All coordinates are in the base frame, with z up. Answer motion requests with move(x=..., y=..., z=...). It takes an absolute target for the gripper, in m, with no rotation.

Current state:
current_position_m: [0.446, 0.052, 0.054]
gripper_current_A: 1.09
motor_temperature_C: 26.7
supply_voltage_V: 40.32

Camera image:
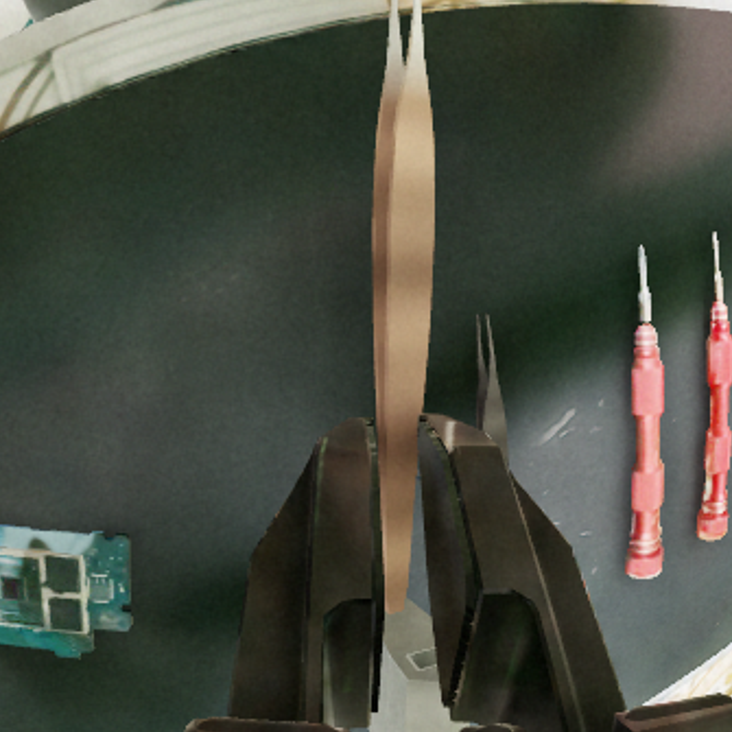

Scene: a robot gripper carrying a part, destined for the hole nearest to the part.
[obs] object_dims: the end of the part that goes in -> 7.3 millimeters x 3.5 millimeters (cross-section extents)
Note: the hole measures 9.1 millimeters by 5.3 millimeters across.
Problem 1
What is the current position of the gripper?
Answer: [0.446, 0.052, 0.054]
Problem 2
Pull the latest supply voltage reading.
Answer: 40.32 V
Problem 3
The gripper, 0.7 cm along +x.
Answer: move(x=0.453, y=0.052, z=0.054)
